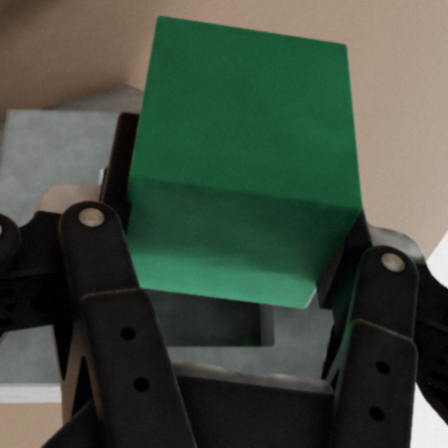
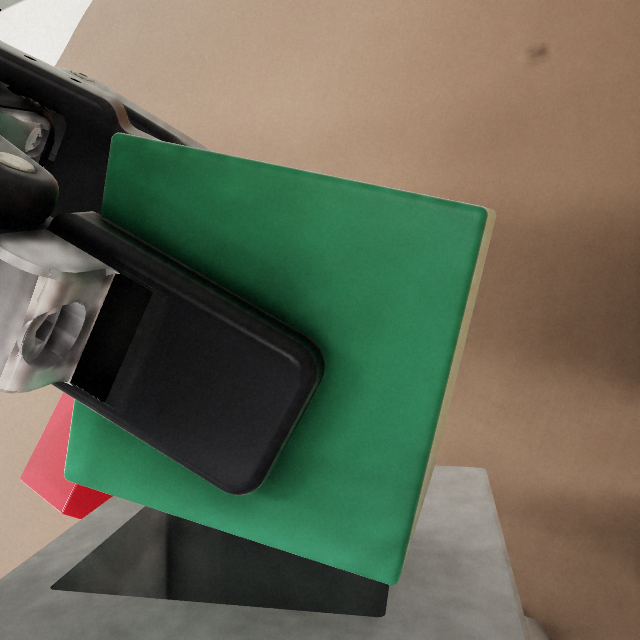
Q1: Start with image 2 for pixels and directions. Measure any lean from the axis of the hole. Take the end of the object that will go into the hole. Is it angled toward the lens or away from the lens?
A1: Away from the lens
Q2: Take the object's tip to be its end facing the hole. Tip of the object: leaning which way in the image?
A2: Left
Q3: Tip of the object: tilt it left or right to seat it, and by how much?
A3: Right by 10°
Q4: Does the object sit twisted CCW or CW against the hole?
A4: It sits twisted 5° CW.
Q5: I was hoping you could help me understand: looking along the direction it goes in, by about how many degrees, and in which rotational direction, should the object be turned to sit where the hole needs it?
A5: 5° counterclockwise
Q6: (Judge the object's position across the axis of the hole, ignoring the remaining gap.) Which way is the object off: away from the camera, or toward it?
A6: toward
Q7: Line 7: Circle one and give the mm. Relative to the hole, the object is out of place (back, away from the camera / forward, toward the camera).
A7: Forward, toward the camera, 10.2 mm
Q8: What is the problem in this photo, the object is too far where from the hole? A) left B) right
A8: B
